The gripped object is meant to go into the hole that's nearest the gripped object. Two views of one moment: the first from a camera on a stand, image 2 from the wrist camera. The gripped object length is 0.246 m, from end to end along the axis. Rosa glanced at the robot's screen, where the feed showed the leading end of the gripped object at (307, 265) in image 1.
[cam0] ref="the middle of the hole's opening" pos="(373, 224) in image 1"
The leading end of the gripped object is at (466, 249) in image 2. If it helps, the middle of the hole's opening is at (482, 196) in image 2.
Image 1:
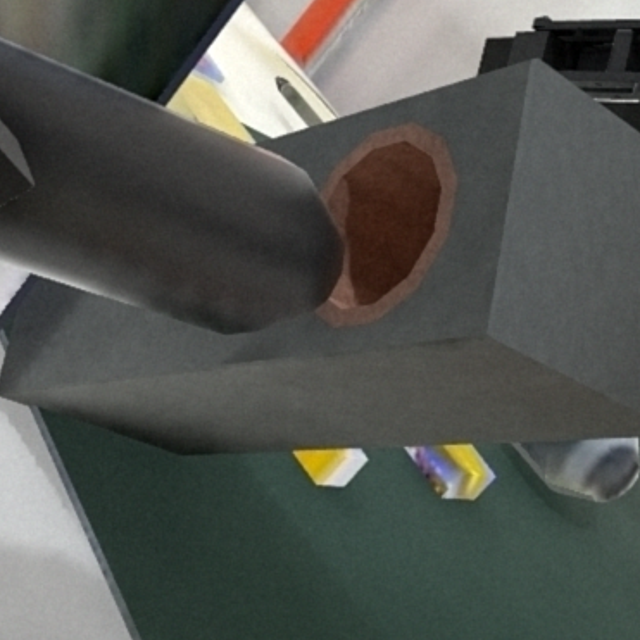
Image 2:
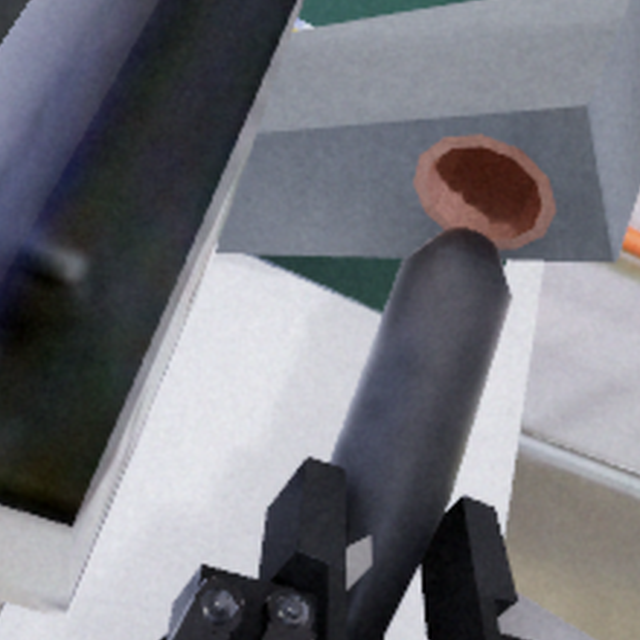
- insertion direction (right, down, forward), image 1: [0.71, 0.33, 0.62]
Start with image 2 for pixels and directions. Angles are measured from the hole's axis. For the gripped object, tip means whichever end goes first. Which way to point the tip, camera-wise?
Away from the camera.
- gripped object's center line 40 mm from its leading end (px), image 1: (52, 171)
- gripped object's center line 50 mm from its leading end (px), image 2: (394, 465)
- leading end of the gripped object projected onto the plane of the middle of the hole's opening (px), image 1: (344, 283)
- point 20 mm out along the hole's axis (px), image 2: (449, 266)
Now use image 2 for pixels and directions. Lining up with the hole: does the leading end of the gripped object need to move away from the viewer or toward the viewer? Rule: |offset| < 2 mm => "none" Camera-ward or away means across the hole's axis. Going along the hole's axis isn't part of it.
toward
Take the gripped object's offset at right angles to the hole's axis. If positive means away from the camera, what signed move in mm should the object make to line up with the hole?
-9 mm
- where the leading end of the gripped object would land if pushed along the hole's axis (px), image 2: (477, 226)
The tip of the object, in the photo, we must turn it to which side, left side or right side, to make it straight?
right
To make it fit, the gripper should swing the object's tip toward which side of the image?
Right
